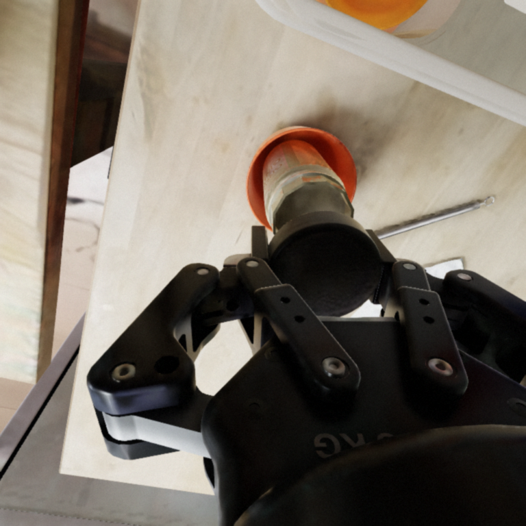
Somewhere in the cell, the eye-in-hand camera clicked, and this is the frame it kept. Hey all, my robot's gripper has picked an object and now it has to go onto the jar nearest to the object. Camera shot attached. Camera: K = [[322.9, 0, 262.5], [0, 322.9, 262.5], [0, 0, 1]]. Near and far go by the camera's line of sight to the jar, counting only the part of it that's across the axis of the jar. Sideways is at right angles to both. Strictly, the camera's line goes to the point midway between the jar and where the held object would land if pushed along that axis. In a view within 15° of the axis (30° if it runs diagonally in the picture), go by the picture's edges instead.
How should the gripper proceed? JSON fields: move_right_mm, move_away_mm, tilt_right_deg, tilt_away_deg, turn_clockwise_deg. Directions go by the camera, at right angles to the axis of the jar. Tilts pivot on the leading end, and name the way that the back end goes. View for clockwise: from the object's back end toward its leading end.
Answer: {"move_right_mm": 4.9, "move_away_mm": -6.1, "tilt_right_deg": 1, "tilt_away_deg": 0, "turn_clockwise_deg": 0}

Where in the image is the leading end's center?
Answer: (318, 259)

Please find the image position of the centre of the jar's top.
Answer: (313, 221)

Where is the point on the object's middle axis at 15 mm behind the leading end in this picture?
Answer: (324, 277)

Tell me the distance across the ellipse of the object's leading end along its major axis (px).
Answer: 108 px

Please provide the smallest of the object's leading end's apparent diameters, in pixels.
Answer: 91 px

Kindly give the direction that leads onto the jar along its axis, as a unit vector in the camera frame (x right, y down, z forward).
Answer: [-0.04, -0.50, 0.87]

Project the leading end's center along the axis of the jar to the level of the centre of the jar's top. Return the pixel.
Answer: (308, 234)

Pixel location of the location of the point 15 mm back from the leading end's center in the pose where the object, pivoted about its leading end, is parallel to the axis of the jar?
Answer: (324, 277)
